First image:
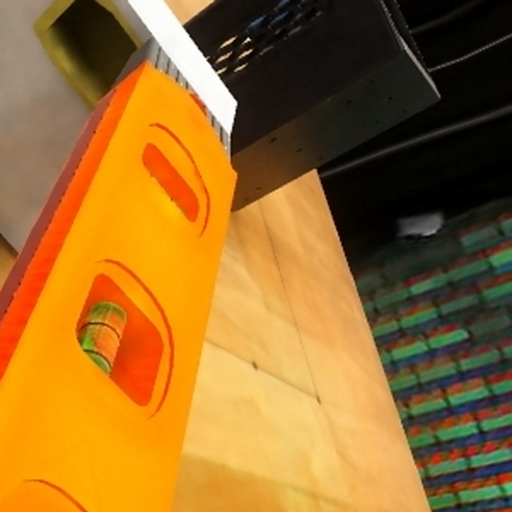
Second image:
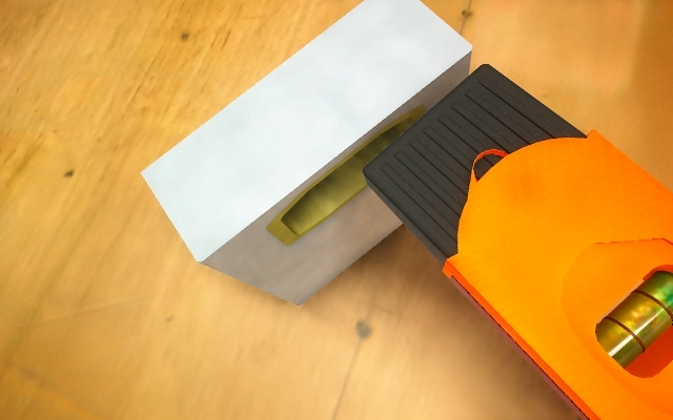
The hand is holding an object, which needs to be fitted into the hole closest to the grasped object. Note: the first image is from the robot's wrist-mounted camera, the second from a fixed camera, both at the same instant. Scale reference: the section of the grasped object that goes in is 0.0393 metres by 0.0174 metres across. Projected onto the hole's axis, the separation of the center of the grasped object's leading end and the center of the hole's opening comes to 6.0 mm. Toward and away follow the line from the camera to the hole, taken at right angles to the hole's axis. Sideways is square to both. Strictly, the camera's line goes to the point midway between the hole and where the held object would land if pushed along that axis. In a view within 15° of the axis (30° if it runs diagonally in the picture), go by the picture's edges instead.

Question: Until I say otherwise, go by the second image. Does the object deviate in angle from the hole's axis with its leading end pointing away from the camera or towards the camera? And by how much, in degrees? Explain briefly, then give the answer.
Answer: If it were straight, the object would be seen about 68° from end-on
It's seen about 72° from end-on
Its back end leans 72 - 68 = 4° away from the camera, so its leading end points towards the camera
Answer: towards, 4 deg

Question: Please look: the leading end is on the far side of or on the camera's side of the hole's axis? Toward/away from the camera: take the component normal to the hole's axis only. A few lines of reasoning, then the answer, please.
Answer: The second image: leading end at [422, 121], hole at [351, 178]
The first image: leading end at [182, 95], hole at [107, 68]
Let g be the gap along the axis, d the offset away from the second image's camera, and s the offset to the right in the second image
s ≈ 22.9 mm
In the second image it looks 0.9 mm out along the axis: 0.92 g + 0.39 d - 0.04 s = 0.9
In the first image it looks -5.5 mm out along the axis: 0.34 g + 0.94 d + 0.07 s = -5.5
Solving: g = 6.1 mm, d = -9.8 mm
Answer: camera's side

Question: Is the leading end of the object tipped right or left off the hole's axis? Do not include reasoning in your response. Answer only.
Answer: left

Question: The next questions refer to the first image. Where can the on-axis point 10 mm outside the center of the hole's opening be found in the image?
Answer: [101, 78]

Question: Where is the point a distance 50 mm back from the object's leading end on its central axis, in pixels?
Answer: [153, 177]

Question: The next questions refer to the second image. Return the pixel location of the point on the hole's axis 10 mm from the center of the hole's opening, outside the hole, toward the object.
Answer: [374, 205]

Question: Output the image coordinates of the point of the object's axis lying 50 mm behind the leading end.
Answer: [590, 278]

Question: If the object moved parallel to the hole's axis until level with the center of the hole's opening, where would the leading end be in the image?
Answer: [406, 105]

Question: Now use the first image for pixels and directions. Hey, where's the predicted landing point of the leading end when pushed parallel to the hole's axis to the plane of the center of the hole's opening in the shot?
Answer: [184, 88]
